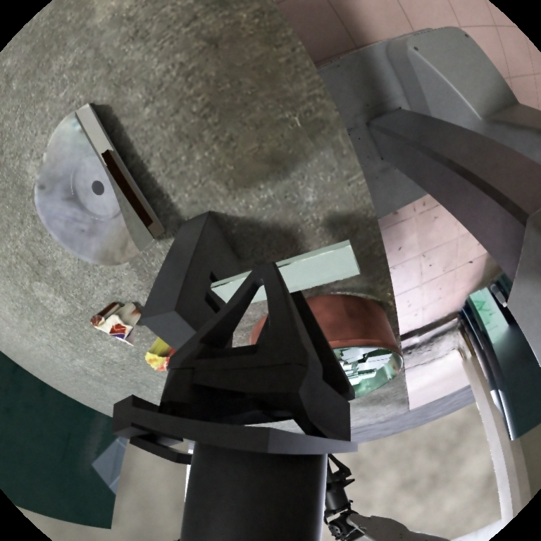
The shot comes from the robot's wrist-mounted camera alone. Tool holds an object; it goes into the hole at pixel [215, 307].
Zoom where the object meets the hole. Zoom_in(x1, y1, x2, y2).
zoom_in(180, 180, 350, 350)
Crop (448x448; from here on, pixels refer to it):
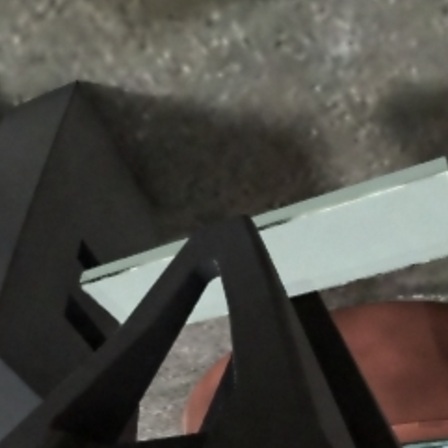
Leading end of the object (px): (108, 305)
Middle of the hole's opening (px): (93, 336)
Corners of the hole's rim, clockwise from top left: (69, 291), (119, 354), (116, 378), (63, 315)
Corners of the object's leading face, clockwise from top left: (82, 271), (137, 323), (134, 336), (78, 285)
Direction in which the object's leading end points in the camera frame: [-0.87, 0.27, 0.41]
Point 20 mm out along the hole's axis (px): (159, 320)
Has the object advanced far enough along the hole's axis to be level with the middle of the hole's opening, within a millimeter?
No
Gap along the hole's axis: 6 mm
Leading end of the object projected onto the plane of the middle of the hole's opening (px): (91, 310)
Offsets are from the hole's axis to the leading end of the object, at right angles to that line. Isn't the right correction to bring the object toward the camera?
Yes
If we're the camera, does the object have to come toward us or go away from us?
toward us
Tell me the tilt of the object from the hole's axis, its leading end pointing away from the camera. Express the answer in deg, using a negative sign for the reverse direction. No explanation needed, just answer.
12
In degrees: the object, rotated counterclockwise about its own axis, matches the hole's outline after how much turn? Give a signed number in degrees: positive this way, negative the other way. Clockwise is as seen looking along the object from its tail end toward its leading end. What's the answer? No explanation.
-2
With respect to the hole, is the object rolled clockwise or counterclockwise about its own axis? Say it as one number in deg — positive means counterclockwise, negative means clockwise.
2
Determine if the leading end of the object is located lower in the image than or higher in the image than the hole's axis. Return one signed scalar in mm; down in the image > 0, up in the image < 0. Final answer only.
-7
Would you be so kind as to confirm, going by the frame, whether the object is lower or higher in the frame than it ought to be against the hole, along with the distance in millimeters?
Higher, 7 mm
